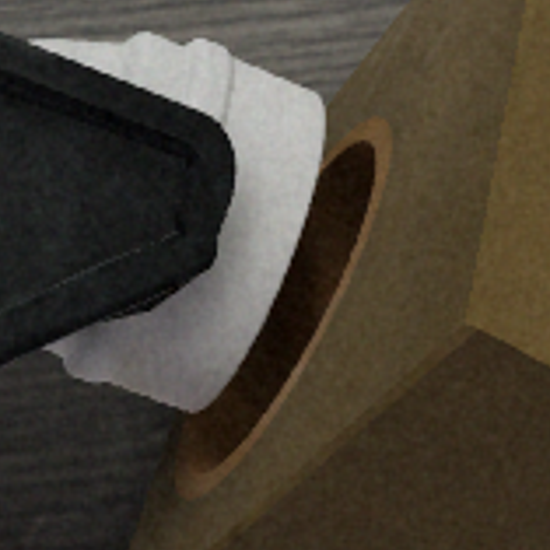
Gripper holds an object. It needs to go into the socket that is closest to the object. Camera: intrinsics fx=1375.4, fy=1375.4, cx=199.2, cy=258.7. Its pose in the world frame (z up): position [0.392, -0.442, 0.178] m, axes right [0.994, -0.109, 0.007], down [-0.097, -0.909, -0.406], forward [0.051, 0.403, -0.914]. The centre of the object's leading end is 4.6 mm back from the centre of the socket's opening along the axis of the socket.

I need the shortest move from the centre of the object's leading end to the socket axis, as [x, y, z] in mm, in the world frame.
[-1.8, -2.9, -0.6]
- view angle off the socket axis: 77.4 degrees
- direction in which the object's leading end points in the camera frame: [0.92, 0.36, 0.18]

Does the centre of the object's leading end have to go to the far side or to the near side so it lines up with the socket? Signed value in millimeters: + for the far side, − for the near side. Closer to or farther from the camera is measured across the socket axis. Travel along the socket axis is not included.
-1

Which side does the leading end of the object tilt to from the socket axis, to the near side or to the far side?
far side

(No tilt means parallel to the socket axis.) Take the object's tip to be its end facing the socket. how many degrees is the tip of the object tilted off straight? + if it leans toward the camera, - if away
-1.8°
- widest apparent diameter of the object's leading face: 341 px
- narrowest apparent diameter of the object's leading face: 74 px

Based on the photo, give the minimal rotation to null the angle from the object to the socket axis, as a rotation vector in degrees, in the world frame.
[-1, 2, -6]

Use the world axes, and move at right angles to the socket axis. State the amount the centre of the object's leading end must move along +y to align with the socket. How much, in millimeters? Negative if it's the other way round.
-3

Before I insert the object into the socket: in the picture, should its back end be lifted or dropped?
Lifted

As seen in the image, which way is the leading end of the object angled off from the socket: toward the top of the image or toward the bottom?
top
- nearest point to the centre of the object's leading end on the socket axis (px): (235, 283)
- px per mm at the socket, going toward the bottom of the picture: 10.1
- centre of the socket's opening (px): (276, 304)
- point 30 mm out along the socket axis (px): (5, 162)
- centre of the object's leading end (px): (250, 252)

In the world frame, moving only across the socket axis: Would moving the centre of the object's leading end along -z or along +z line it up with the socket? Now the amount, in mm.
-z, 1 mm
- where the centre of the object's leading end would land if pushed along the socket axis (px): (291, 273)
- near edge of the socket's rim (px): (316, 329)
